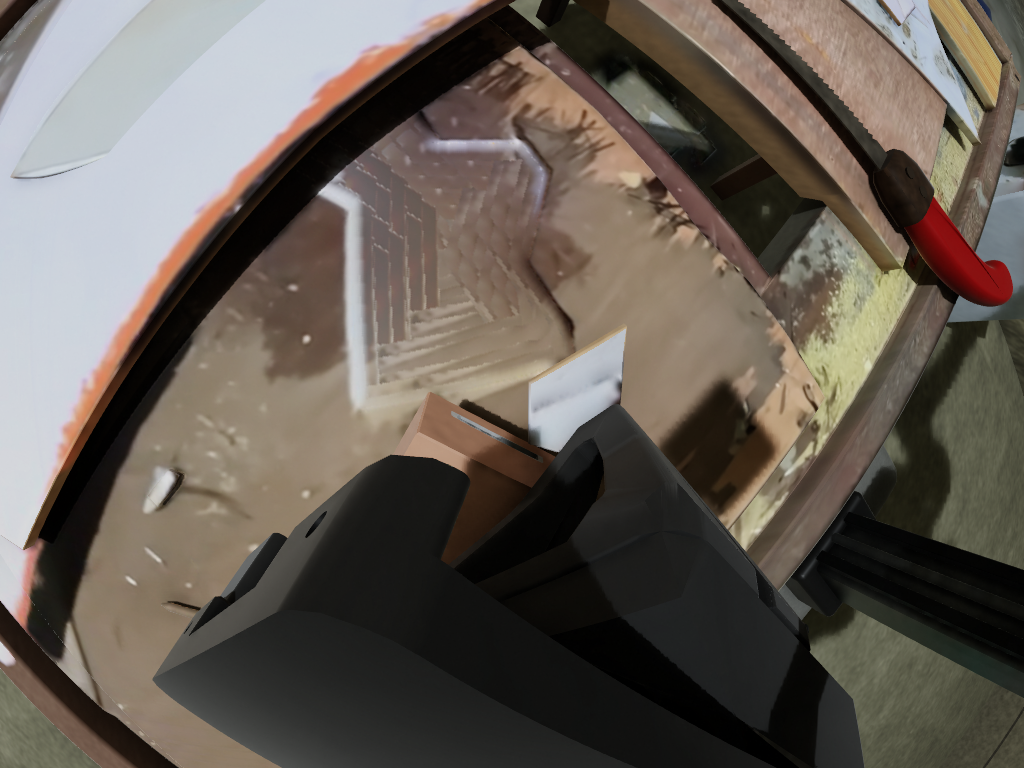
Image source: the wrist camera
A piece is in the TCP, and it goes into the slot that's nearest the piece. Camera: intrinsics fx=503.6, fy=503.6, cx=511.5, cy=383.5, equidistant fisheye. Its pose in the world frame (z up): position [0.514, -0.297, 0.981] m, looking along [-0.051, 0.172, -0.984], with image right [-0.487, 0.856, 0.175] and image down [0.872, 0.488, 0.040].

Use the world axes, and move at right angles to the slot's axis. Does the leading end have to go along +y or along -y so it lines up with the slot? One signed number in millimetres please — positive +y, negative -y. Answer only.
-11

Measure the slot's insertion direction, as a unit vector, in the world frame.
[0.93, 0.00, -0.36]

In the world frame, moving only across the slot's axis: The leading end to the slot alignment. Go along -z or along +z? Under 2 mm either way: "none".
none

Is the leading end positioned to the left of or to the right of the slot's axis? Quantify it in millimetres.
right, 11 mm

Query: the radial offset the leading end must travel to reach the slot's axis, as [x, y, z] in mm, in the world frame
[0.3, -11.3, 0.8]

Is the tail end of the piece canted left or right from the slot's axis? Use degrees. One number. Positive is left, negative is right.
0.3

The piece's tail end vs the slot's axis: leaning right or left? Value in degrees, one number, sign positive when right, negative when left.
-0.3

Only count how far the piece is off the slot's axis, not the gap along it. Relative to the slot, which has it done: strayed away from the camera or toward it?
away
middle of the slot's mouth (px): (498, 437)
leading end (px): (538, 448)
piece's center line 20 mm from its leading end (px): (578, 390)
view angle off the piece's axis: 68.5 degrees
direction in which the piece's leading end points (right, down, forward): [-0.52, 0.81, 0.29]
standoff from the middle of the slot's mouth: 2 mm
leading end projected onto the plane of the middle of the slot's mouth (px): (533, 455)
